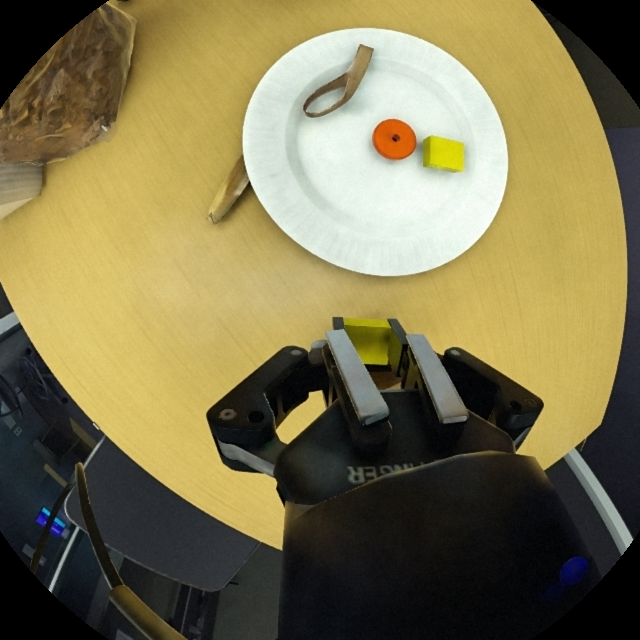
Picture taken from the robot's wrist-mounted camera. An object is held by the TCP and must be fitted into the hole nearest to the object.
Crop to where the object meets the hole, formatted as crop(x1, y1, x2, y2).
crop(300, 270, 430, 400)
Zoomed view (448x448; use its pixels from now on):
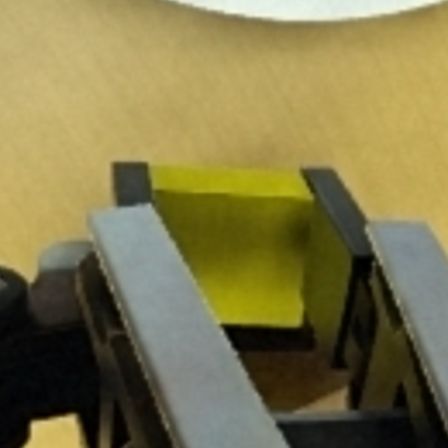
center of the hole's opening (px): (248, 331)
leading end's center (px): (217, 307)
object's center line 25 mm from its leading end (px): (228, 190)
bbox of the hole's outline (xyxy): [161, 311, 336, 352]
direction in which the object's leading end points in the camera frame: [-0.02, 0.92, 0.39]
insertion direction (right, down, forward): [-0.01, 0.91, 0.40]
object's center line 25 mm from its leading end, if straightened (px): (228, 191)
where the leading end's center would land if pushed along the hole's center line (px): (214, 331)
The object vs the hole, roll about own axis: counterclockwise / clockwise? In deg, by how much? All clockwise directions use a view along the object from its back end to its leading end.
clockwise, 6 deg
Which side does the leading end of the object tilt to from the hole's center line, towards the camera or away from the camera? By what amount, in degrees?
towards, 1 deg
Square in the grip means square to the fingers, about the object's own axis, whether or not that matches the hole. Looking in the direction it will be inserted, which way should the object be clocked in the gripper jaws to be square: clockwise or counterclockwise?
Counterclockwise
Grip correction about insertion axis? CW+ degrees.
-6°
